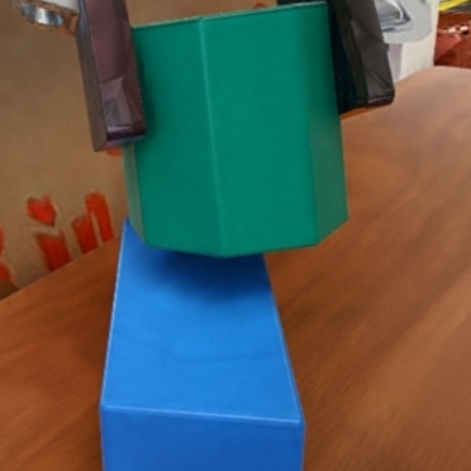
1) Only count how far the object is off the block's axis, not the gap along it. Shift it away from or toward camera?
Toward

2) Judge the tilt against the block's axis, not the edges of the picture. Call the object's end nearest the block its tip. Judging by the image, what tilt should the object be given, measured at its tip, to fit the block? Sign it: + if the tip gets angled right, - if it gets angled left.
-5°

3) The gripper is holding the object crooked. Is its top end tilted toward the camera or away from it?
away

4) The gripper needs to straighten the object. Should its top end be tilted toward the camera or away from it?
toward

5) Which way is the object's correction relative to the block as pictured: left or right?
Left
